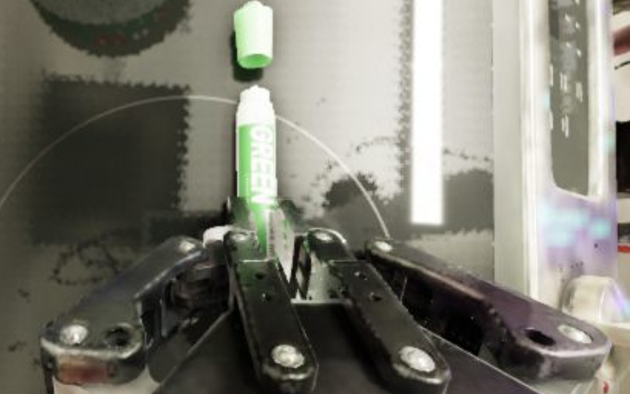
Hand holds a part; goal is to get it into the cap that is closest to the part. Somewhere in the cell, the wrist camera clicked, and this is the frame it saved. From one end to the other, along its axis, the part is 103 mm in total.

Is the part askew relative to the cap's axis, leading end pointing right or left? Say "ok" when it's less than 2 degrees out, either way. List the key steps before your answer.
Leading end at [254, 86]
50 mm back along its center line: [256, 188]
If it were straight, that would be at [258, 188]
The difference has a component of 1.9 px left
At about 2.16 px/mm, that's 1.9 / 2.16 = 0.9 mm
Its back end leans asin(0.9 / 50) = 1° that way, so its leading end points right
Answer: ok
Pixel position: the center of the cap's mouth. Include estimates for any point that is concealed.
[254, 61]
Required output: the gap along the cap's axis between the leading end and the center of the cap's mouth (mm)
11.5
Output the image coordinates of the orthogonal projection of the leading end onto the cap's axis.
[255, 84]
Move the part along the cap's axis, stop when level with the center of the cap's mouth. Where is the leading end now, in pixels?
[254, 63]
